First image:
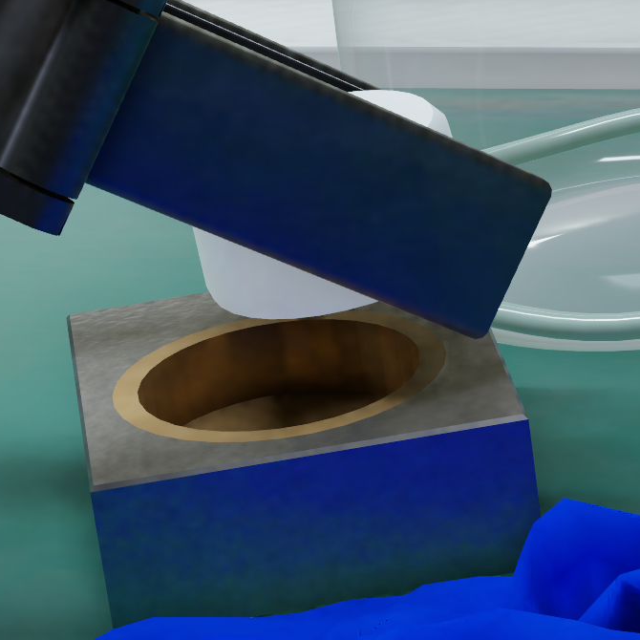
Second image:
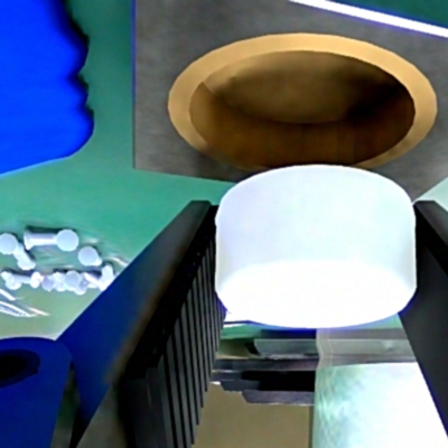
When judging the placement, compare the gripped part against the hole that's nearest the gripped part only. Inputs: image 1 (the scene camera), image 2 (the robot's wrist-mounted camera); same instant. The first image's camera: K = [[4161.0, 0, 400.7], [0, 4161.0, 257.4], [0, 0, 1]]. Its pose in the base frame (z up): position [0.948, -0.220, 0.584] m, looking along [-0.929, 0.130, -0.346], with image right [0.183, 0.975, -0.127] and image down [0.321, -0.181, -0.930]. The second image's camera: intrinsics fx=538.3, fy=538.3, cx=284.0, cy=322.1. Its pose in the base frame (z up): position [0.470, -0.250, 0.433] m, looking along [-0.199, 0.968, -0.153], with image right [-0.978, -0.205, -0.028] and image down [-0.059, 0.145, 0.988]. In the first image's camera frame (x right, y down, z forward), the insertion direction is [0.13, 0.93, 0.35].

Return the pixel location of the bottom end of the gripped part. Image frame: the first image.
[342, 259]
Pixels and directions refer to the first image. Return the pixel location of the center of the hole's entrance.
[279, 373]
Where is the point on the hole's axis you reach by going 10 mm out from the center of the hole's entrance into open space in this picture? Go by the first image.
[268, 301]
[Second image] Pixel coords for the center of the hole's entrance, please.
[301, 122]
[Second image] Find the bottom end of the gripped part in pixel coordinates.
[314, 216]
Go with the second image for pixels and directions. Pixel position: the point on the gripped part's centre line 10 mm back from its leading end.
[314, 267]
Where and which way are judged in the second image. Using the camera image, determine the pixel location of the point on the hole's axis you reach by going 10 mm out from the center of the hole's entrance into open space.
[299, 179]
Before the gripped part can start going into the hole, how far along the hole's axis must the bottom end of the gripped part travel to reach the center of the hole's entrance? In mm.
11.8 mm
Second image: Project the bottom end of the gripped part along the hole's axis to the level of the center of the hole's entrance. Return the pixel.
[315, 155]
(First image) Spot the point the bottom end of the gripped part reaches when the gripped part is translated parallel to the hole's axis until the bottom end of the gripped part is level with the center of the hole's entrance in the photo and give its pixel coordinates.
[354, 344]
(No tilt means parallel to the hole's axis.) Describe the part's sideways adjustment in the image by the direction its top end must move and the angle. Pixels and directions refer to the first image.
Right, 6.2°
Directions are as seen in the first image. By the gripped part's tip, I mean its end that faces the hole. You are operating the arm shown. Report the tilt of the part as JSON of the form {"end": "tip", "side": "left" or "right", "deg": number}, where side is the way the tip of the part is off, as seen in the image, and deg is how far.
{"end": "tip", "side": "right", "deg": 6.2}
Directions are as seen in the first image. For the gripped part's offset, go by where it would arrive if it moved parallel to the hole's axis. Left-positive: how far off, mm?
-10.3 mm
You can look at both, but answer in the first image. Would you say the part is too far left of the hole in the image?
No
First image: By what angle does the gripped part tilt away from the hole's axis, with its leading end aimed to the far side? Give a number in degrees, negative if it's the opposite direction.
0.9
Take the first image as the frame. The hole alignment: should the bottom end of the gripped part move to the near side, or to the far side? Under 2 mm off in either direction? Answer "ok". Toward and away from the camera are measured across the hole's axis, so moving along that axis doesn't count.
near side
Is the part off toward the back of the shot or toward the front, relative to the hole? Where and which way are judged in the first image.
Toward the back
